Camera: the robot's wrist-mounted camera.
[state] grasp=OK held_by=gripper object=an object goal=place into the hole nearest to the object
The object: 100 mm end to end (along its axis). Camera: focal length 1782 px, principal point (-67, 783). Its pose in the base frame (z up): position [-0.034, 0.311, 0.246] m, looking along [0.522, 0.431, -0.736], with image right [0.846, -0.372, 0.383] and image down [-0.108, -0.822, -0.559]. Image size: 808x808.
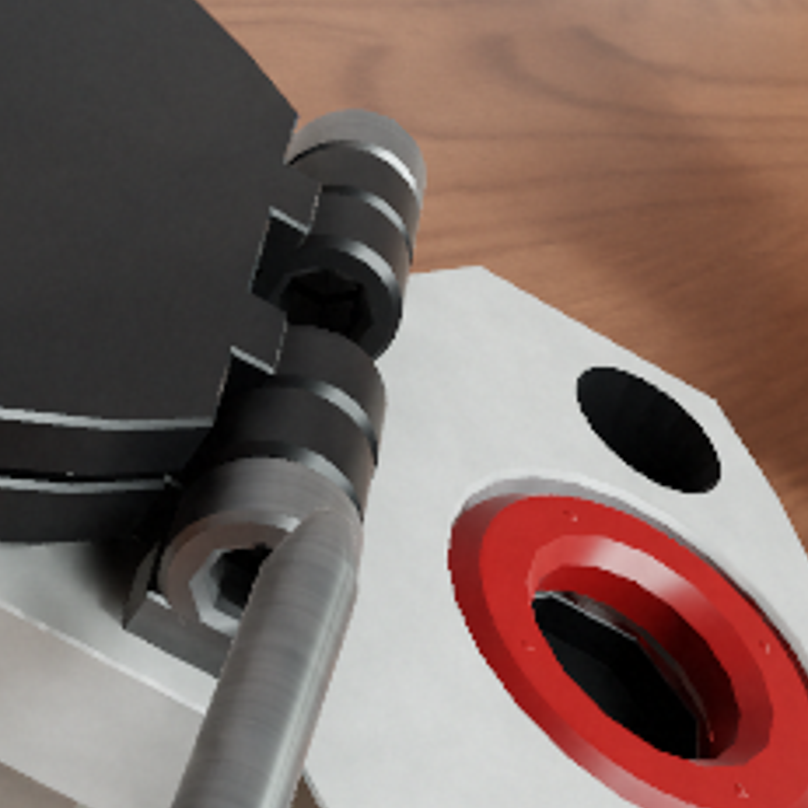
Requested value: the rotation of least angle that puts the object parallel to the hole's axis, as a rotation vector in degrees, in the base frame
[-5, 4, 3]

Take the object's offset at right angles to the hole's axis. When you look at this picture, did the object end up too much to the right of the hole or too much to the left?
right

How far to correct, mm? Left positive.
3.9 mm

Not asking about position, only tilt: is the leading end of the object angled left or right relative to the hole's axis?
Right

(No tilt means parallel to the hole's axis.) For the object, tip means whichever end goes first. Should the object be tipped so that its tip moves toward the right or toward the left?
Its tip should move toward the left.

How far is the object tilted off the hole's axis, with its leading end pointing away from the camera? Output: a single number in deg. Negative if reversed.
-4.5

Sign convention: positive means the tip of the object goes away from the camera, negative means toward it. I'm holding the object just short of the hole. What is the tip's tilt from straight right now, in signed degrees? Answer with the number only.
-4.5

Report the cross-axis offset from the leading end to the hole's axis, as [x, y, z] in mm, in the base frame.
[0.0, 0.1, -10.1]

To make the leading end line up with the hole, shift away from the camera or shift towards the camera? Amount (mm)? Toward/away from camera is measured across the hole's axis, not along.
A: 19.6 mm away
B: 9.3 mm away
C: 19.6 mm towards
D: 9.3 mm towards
B

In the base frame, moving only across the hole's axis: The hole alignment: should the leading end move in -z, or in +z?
-z

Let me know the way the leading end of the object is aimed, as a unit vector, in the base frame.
[0.68, 0.72, 0.11]

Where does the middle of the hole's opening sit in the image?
(318, 313)

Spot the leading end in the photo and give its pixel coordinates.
(330, 519)

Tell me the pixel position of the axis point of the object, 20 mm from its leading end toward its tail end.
(249, 754)

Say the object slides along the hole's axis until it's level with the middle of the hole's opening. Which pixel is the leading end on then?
(391, 214)
